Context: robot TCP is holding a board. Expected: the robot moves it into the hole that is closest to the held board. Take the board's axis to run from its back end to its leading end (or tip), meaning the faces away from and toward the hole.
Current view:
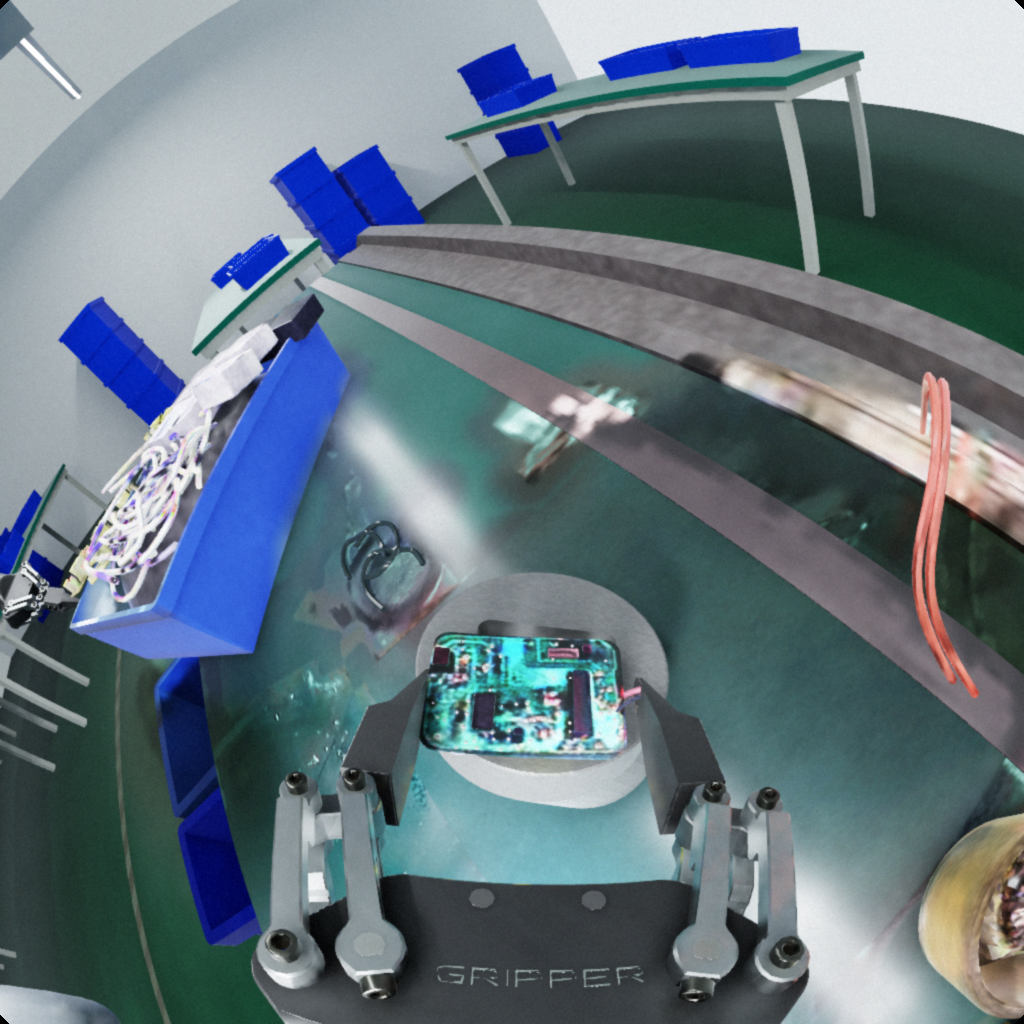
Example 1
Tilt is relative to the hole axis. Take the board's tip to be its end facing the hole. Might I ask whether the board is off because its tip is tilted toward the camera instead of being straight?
No

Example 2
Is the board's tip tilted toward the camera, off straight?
No.

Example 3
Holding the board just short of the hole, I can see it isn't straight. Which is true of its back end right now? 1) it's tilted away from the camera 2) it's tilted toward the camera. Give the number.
2

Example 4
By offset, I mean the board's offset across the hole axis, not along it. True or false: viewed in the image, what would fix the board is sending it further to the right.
True

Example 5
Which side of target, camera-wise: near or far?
Near.

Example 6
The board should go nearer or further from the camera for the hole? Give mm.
Further, 34.8 mm.

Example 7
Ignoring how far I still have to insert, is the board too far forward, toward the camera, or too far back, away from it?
It's too far forward.
